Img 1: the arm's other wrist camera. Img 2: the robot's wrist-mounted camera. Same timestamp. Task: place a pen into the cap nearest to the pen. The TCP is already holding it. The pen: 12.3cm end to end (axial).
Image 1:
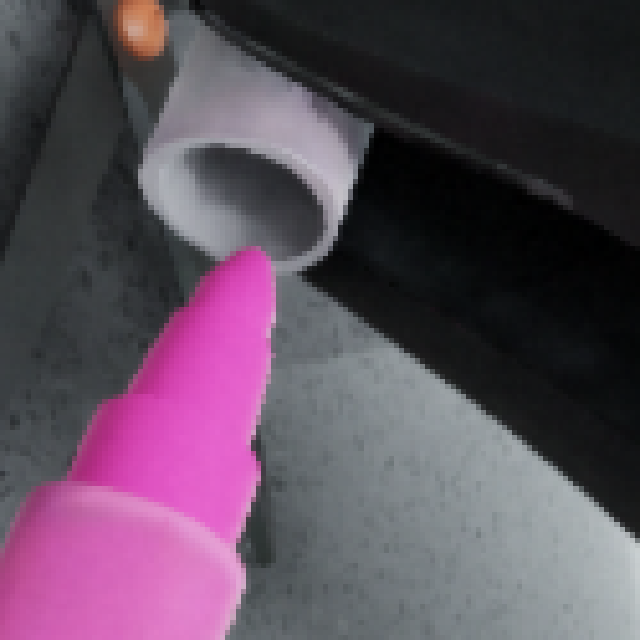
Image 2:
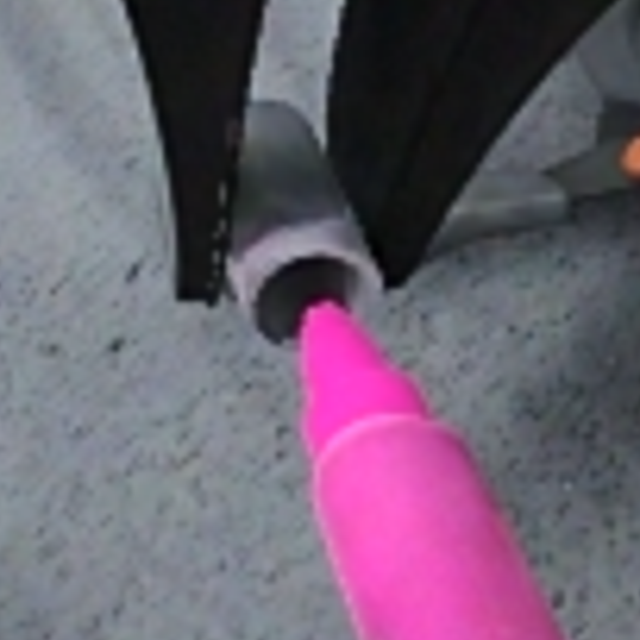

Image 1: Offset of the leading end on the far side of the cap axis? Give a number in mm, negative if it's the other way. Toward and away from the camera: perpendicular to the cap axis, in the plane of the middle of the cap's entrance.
-0.7
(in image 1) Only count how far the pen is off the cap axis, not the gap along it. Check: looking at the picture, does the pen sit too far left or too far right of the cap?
Too far right
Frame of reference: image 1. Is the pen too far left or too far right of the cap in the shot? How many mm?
Right, 2.2 mm
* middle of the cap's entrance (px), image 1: (240, 204)
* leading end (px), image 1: (256, 252)
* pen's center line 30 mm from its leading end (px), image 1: (107, 615)
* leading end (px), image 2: (319, 307)
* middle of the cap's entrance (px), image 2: (311, 303)
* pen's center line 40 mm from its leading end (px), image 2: (439, 595)
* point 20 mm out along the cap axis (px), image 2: (359, 423)
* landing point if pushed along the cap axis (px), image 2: (310, 285)
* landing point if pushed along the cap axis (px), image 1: (271, 209)
